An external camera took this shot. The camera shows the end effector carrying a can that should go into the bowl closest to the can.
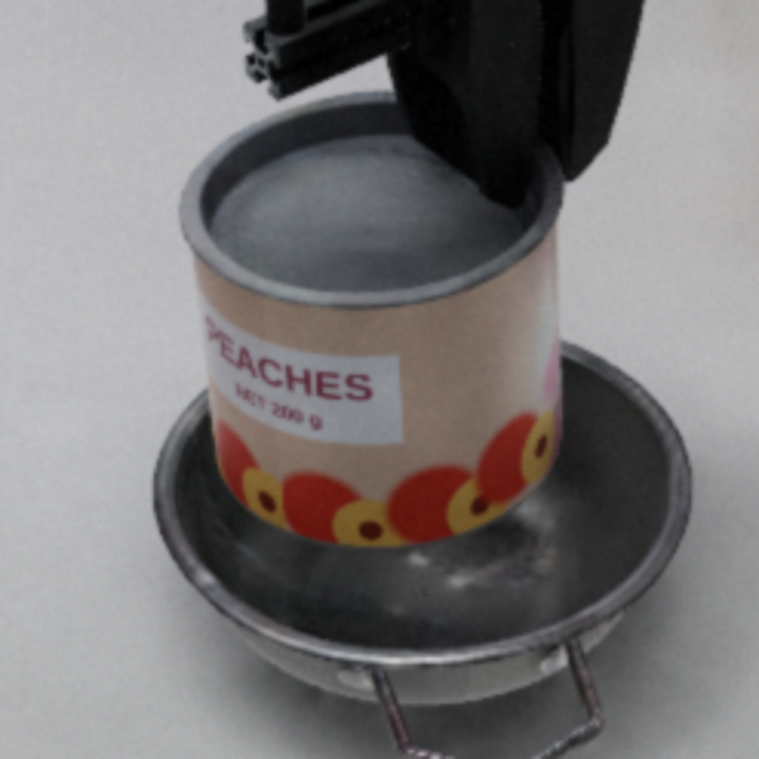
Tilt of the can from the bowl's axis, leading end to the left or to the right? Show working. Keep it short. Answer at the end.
Leading end at [387, 440]
50 mm back along its center line: [372, 217]
If it were straight, that would be at [384, 222]
The difference has a component of 11.6 px to the left
At about 5.74 px/mm, that's 11.6 / 5.74 = 2.0 mm
Its tail end leans asin(2.0 / 50) = 2° that way, so its leading end points to the right
Final answer: right
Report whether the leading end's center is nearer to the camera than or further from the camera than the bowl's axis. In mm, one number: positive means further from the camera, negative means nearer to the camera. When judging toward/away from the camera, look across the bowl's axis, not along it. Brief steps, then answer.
Leading end at [387, 440], bowl at [420, 478]
Gap along the axis ≈ 3.6 mm
Pushed straight in, it lands at [387, 455]
Its miss has a component of 24.1 px further from the camera
Scale that way ≈ 3.51 px/mm
Offset = 24.1 / 3.51 = 6.9 mm
Final answer: +6.9
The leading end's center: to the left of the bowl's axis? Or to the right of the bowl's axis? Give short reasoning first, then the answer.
Leading end at [387, 440], bowl at [420, 478]
Gap along the axis ≈ 3.6 mm
Pushed straight in, it lands at [387, 455]
Its miss has a component of 32.2 px to the left
Scale that way ≈ 5.43 px/mm
Offset = 32.2 / 5.43 = 5.9 mm
Final answer: left
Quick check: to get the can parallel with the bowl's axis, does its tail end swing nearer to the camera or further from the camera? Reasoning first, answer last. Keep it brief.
If it were straight, the can would be seen about 50° from end-on
It's seen about 51° from end-on
Its tail end leans 51 - 50 = 1° further from the camera, so its leading end points nearer to the camera
Final answer: nearer
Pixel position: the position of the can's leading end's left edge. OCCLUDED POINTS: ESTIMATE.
[216, 448]
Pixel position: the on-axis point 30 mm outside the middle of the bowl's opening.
[419, 351]
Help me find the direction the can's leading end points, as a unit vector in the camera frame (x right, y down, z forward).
[0.13, 0.75, 0.65]
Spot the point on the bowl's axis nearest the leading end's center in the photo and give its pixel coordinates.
[420, 463]
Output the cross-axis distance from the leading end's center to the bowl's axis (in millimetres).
9.1
